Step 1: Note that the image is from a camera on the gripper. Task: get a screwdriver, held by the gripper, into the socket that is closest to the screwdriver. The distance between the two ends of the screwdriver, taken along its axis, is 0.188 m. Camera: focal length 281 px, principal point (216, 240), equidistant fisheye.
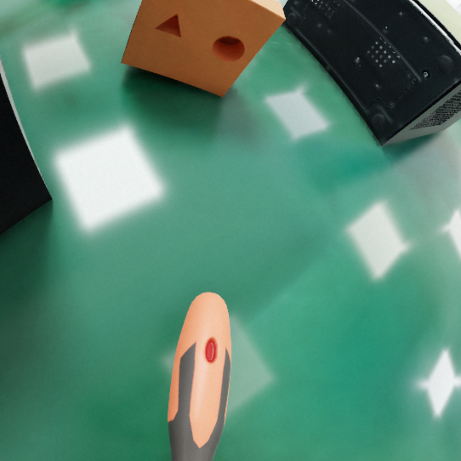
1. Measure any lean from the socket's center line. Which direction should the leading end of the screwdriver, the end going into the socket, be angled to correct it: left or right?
left
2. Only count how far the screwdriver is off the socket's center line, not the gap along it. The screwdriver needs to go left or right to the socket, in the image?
Right
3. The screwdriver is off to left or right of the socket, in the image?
Left
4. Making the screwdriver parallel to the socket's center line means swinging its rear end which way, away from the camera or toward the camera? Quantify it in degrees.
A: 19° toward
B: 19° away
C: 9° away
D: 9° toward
B
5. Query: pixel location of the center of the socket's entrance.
(228, 49)
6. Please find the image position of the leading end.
(210, 294)
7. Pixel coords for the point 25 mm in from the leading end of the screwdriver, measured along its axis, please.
(204, 343)
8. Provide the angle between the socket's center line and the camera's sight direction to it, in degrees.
32
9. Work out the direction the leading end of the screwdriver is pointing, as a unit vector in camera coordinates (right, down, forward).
[0.09, -0.79, 0.61]
